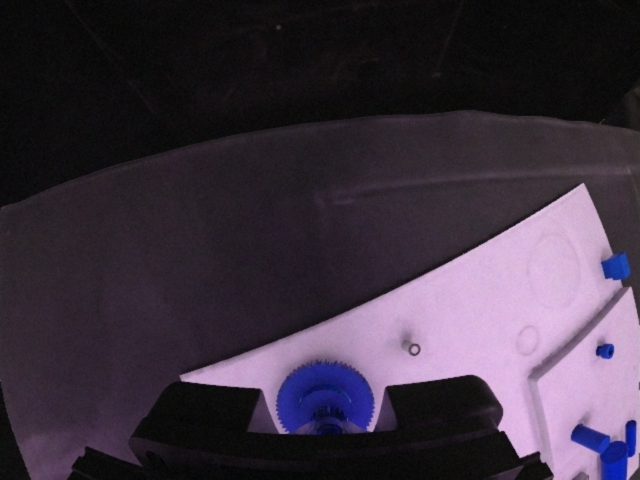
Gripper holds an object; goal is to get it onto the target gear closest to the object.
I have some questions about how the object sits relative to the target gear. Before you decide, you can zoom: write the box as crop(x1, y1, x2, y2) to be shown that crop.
crop(270, 340, 380, 450)
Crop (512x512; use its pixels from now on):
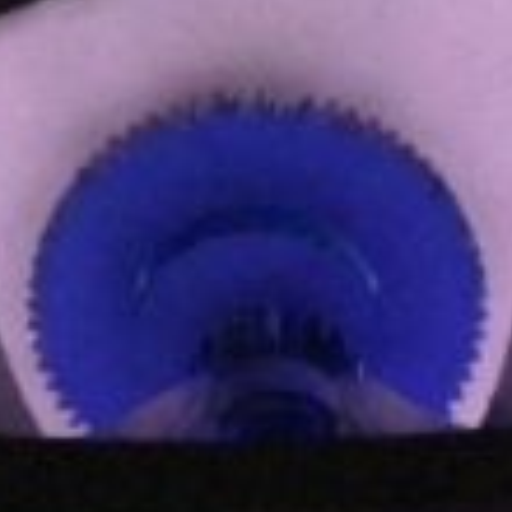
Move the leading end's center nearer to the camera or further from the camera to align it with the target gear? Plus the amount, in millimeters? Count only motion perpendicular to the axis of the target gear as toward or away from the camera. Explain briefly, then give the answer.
Leading end at (273, 377), target gear at (257, 346)
Gap along the axis ≈ 1.5 mm
Pushed straight on, it lands at (273, 372)
Its miss has a component of 26.0 px further from the camera
Scale that way ≈ 6.88 px/mm
Offset = 26.0 / 6.88 = 3.8 mm
So: Nearer, 3.8 mm
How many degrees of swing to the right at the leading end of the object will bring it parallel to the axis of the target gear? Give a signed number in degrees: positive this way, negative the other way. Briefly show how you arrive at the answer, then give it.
Leading end at (273, 377)
10 mm back along its center line: (275, 409)
If it were straight, that would be at (274, 408)
The difference has a component of 1.1 px to the right
At about 8.42 px/mm, that's 1.1 / 8.42 = 0.1 mm
Its back end leans asin(0.1 / 10) = 1° that way, so its leading end points to the left
So: 1
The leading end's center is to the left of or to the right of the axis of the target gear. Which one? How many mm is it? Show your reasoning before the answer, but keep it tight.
Leading end at (273, 377), target gear at (257, 346)
Gap along the axis ≈ 1.5 mm
Pushed straight on, it lands at (273, 372)
Its miss has a component of 16.2 px to the right
Scale that way ≈ 7.92 px/mm
Offset = 16.2 / 7.92 = 2.0 mm
So: Right, 2.0 mm
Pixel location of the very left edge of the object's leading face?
(186, 377)
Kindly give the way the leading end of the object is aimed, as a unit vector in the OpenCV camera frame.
[0.01, 0.18, 0.98]
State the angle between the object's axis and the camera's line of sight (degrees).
25°
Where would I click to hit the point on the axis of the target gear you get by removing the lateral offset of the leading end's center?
(257, 351)
